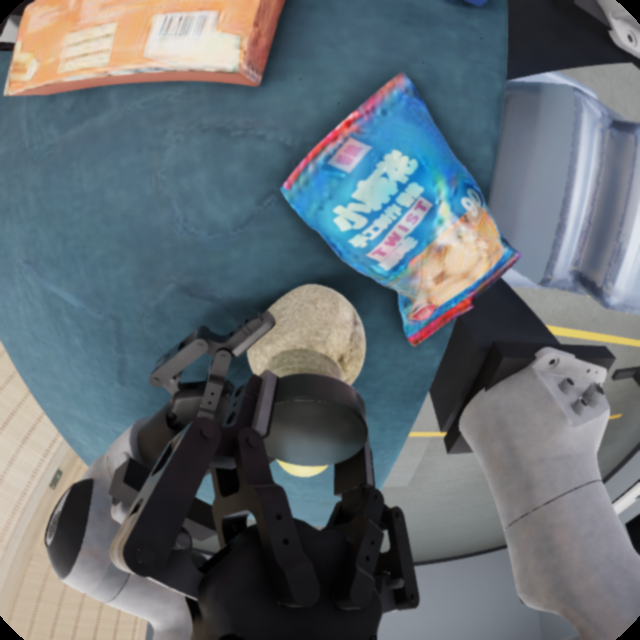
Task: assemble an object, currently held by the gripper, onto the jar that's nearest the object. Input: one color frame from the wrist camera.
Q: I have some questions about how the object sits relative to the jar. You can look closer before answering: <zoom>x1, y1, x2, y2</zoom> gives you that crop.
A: <zoom>230, 280, 440, 490</zoom>
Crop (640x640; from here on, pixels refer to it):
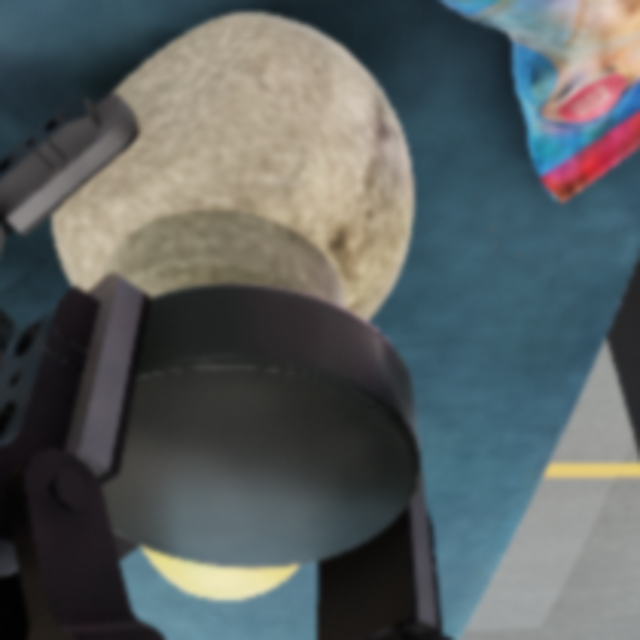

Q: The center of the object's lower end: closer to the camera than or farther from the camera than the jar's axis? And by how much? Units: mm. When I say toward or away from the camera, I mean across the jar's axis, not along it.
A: 16.2 mm closer

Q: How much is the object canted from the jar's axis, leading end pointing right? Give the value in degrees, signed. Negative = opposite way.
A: -1

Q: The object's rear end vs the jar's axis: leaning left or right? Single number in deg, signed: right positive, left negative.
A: 1

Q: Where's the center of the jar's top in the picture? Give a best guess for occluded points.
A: [214, 358]

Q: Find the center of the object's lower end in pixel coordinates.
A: [244, 403]

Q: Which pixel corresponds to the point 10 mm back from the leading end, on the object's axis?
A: [241, 447]

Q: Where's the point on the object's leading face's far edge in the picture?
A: [232, 496]

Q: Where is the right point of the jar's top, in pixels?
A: [344, 371]

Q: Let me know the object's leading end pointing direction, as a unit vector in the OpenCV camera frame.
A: [0.03, -0.53, 0.85]

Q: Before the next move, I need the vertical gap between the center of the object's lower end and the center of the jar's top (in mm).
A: 24.4

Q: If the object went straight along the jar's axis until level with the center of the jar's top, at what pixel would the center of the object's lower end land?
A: [252, 308]

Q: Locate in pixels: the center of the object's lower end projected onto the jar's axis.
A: [203, 450]
